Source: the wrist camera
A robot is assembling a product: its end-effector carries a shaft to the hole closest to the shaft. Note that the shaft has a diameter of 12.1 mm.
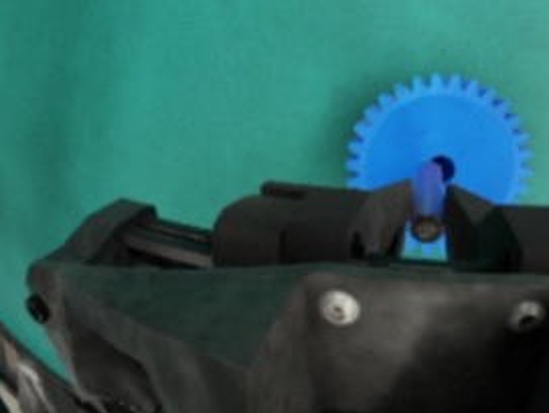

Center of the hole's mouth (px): [440, 169]
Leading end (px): [429, 172]
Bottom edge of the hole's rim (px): [440, 183]
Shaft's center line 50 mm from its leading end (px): [426, 224]
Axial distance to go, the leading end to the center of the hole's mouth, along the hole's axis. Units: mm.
Can't tell exactly when looking along the axis: about 0 to 17 mm. A look from the side would help.
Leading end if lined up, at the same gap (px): [442, 176]
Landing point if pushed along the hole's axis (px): [427, 166]
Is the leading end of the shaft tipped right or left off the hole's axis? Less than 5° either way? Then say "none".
none
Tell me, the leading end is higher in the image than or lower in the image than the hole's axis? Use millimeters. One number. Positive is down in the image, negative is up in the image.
-2.2
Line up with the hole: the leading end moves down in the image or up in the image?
Down
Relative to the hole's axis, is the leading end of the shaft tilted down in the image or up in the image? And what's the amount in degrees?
Up, 9°
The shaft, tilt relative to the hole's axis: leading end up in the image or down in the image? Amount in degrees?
Up, 9°
